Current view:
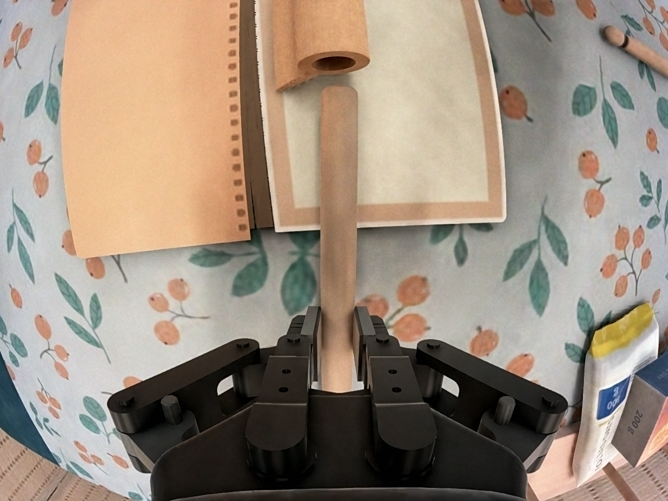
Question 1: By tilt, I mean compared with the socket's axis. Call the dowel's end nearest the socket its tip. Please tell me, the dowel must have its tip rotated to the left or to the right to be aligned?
To the left.
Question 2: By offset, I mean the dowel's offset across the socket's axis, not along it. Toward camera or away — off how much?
9 mm away from the camera.
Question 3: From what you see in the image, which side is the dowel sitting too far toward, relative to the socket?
The right
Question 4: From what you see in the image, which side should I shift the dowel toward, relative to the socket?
The left
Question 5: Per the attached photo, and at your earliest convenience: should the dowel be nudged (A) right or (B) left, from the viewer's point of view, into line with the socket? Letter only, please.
B
